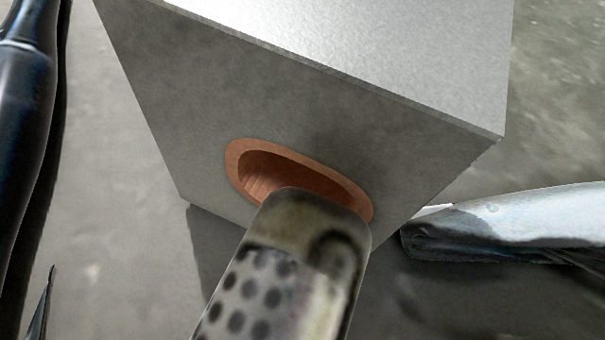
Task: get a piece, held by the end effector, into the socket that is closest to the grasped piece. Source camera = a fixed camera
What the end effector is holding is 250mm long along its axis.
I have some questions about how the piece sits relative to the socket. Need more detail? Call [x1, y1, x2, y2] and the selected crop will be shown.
[130, 0, 470, 340]
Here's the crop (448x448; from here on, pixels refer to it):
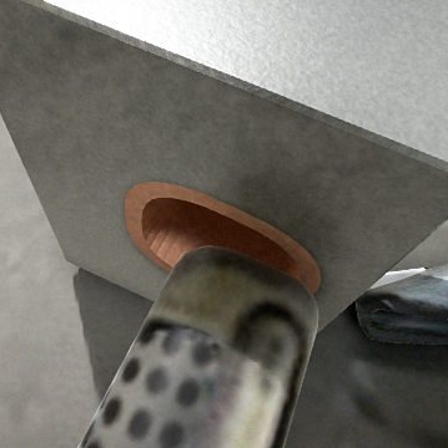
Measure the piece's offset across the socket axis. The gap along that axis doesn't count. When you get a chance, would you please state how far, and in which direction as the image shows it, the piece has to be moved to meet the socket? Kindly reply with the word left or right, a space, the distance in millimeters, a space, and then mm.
left 9.7 mm
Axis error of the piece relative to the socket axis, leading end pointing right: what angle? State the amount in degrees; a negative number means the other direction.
-0.2
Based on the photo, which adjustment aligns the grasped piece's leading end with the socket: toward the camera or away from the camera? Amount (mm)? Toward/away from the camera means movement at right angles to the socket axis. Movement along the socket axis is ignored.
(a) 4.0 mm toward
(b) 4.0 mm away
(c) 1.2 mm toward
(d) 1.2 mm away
c
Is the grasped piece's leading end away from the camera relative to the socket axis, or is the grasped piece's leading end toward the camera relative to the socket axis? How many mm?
1.2 mm away
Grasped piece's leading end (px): (250, 282)
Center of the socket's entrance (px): (215, 256)
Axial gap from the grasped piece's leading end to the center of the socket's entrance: 1.8 mm
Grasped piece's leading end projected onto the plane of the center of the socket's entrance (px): (252, 276)
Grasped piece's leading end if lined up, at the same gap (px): (212, 262)
